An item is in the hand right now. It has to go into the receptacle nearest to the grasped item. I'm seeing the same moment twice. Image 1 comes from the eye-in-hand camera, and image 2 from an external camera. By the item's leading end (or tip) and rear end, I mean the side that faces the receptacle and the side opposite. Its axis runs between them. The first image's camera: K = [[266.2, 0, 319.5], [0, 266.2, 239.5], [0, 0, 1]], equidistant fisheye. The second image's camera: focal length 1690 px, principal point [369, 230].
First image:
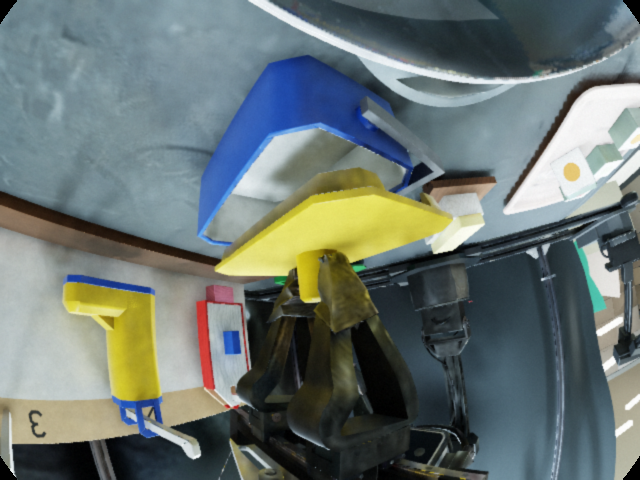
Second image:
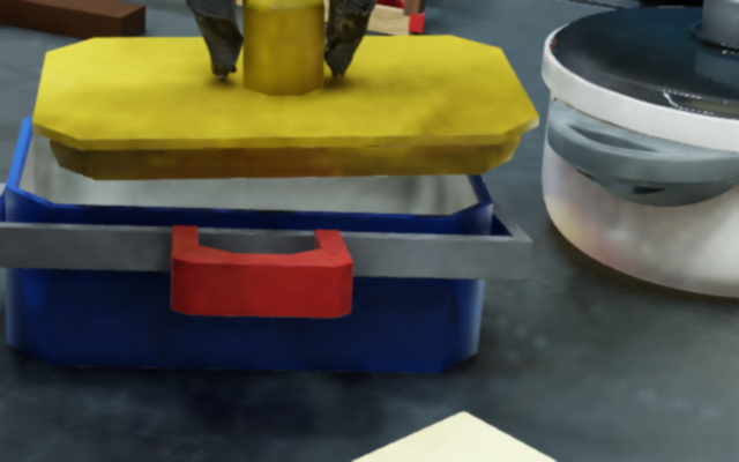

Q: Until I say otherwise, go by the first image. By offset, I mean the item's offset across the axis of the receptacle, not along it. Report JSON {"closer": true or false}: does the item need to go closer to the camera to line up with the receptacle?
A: {"closer": false}

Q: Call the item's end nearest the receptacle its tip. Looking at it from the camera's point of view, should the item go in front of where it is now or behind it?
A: behind

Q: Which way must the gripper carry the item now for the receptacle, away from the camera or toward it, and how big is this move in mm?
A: Away from the camera, 1 mm.

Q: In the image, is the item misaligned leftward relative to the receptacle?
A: No

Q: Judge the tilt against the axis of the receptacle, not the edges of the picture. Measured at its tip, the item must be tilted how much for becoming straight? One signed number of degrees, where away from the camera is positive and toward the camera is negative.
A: +3°

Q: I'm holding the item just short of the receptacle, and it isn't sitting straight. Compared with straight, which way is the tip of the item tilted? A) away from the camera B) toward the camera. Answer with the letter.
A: B
